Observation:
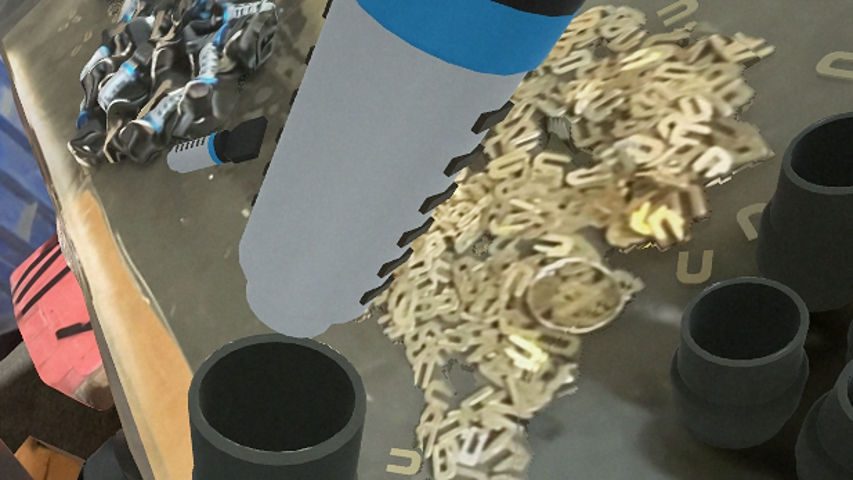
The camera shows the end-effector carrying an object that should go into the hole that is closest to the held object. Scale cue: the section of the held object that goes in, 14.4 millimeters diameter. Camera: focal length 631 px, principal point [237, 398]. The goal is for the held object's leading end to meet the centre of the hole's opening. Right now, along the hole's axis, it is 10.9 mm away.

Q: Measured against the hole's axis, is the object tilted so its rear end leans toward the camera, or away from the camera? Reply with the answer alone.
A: toward

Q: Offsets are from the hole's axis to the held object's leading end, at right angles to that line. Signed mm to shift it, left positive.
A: 1.3 mm

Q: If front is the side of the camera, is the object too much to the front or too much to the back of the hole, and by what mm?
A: Too much to the back, 2.4 mm.

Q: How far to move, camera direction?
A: 2.4 mm toward the camera.

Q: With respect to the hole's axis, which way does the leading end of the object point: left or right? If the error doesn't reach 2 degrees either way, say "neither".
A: left
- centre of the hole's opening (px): [277, 389]
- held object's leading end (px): [290, 301]
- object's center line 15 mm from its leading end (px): [349, 187]
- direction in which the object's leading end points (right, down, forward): [-0.28, 0.55, 0.79]
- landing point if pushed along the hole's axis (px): [288, 375]
